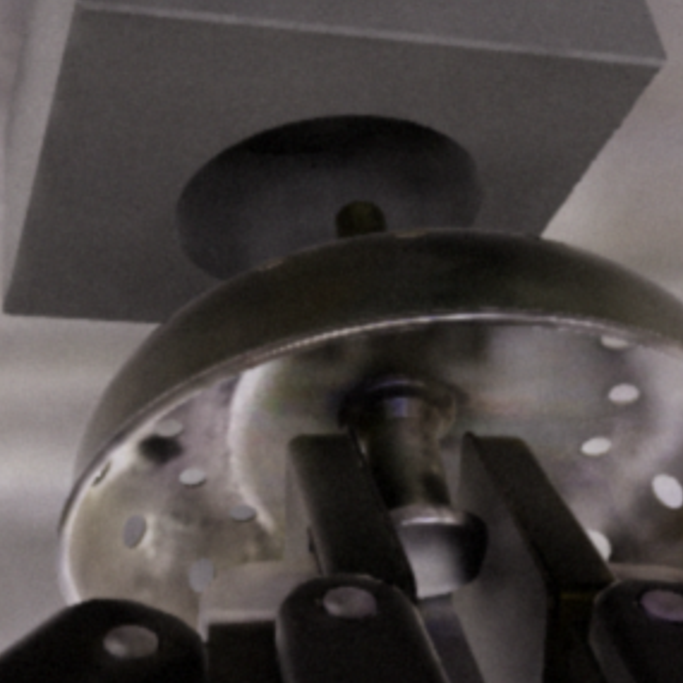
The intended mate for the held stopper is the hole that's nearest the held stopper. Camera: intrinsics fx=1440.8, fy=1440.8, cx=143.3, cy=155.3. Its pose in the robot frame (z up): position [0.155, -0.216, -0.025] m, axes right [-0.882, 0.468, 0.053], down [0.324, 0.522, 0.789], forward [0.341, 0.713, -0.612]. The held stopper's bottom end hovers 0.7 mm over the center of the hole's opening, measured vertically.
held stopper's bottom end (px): (358, 214)
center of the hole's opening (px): (327, 213)
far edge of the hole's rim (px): (342, 293)
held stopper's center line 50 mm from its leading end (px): (418, 541)
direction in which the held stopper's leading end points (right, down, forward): [-0.02, -0.68, 0.73]
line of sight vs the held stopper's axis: 46.0 degrees
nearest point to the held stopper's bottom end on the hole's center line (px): (328, 217)
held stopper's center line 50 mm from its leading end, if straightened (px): (422, 575)
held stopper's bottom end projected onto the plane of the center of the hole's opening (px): (357, 209)
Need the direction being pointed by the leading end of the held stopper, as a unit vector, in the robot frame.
[0.05, 0.16, -0.99]
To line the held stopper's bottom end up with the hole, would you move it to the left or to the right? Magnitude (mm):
left, 4.0 mm
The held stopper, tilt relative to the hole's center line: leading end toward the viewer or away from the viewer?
away
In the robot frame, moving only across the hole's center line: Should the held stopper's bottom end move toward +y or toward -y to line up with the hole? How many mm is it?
-y, 1.4 mm
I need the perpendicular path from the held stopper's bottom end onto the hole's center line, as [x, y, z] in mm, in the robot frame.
[3.7, -1.4, 0.0]
